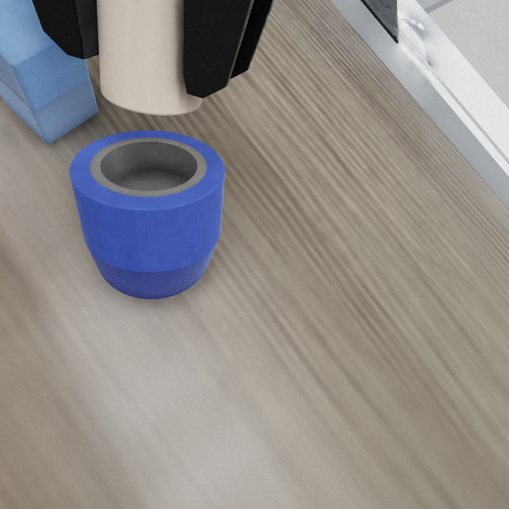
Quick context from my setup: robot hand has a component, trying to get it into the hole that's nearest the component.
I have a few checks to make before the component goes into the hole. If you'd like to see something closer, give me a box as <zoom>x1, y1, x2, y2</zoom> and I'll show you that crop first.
<zoom>0, 0, 270, 270</zoom>
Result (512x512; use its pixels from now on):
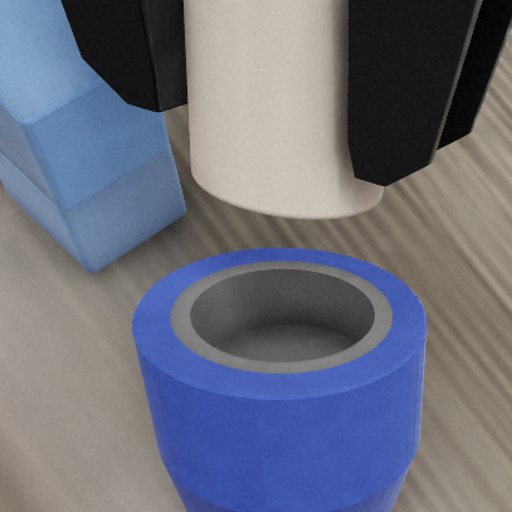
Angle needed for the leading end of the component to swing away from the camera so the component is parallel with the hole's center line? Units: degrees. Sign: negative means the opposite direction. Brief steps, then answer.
If it were straight, the component would be seen about 68° from end-on
It's seen about 70° from end-on
Its tail end leans 70 - 68 = 2° farther from the camera, so its leading end points closer to the camera
=> 2
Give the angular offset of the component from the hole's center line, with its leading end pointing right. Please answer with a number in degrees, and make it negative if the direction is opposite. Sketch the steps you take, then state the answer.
Leading end at (289, 183)
20 mm back along its center line: (294, 40)
If it were straight, that would be at (281, 40)
The difference has a component of 13.4 px right
At about 7.39 px/mm, that's 13.4 / 7.39 = 1.8 mm
Its tail end leans asin(1.8 / 20) = 5° that way, so its leading end points left
=> -5
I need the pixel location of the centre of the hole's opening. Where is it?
(284, 311)
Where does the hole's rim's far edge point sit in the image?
(282, 268)
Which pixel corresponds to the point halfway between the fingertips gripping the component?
(283, 137)
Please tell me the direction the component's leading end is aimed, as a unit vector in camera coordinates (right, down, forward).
[-0.18, 0.76, 0.62]
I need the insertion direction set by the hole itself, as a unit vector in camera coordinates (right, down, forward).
[-0.10, 0.74, 0.67]
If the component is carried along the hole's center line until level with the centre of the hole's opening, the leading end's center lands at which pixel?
(297, 312)
